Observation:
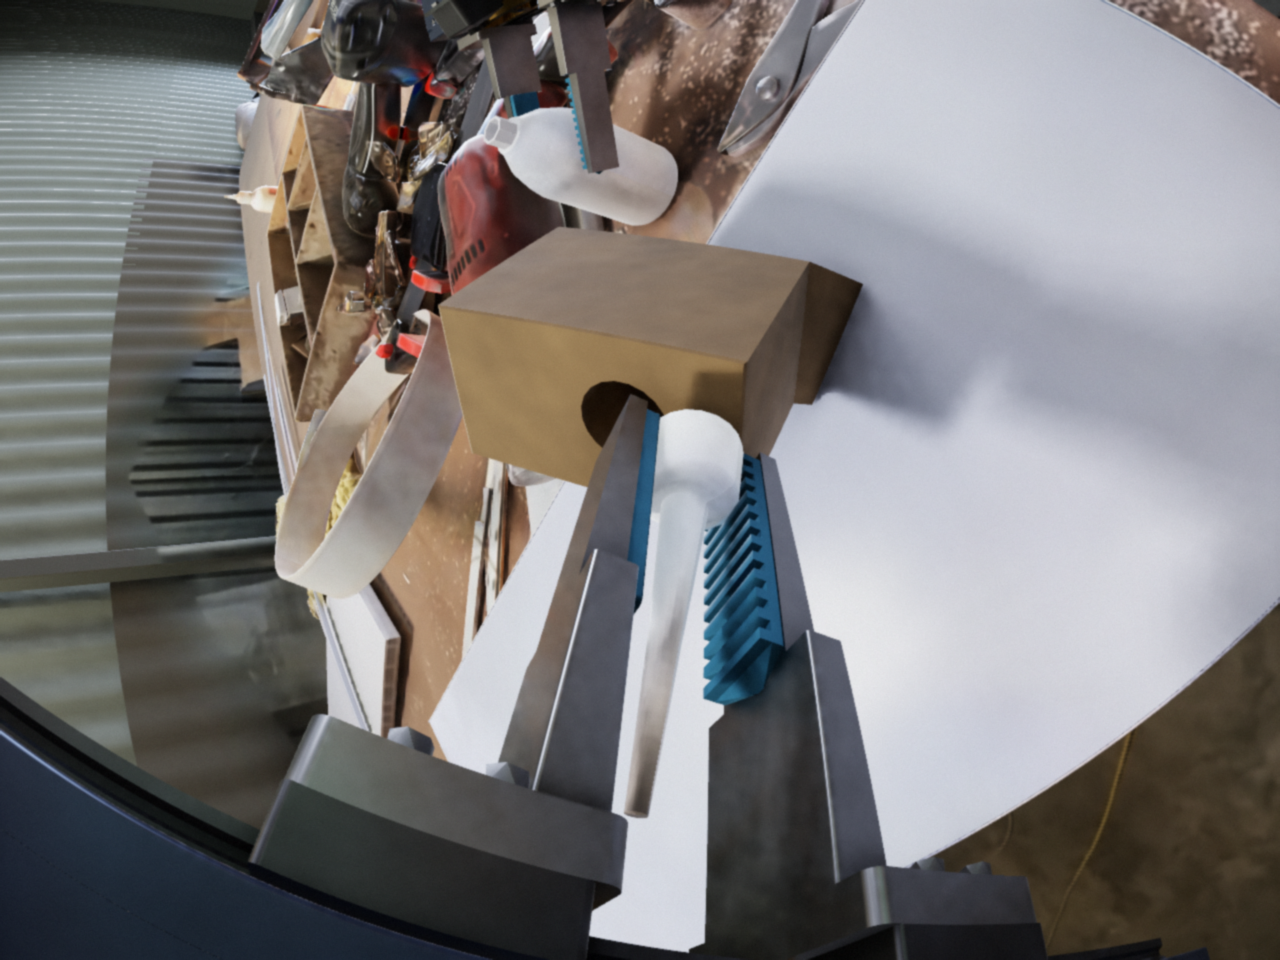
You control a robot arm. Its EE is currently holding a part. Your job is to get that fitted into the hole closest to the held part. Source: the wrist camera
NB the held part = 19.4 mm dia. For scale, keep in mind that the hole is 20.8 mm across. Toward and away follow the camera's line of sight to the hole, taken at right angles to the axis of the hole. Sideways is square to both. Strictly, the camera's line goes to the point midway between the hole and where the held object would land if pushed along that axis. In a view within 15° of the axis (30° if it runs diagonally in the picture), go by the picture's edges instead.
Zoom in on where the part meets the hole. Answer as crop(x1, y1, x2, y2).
crop(300, 170, 990, 860)
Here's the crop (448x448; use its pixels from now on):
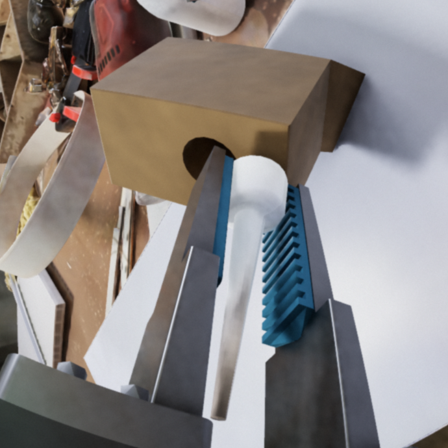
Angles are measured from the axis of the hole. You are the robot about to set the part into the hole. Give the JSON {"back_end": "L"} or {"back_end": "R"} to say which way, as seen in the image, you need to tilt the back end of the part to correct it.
{"back_end": "L"}
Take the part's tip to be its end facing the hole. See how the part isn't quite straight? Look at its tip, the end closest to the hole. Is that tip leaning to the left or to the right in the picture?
Left
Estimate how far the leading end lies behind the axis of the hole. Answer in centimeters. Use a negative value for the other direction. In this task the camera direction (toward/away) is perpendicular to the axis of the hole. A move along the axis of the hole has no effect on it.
-1.27
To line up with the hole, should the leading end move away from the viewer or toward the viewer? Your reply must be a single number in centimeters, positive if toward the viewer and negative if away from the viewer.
-1.27
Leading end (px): (255, 180)
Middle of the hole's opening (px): (210, 164)
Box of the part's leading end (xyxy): [223, 155, 287, 203]
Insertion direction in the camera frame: [0.42, -0.61, 0.67]
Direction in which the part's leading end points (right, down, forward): [0.15, -0.70, 0.70]
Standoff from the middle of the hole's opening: 0.73 cm
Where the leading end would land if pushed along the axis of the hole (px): (263, 166)
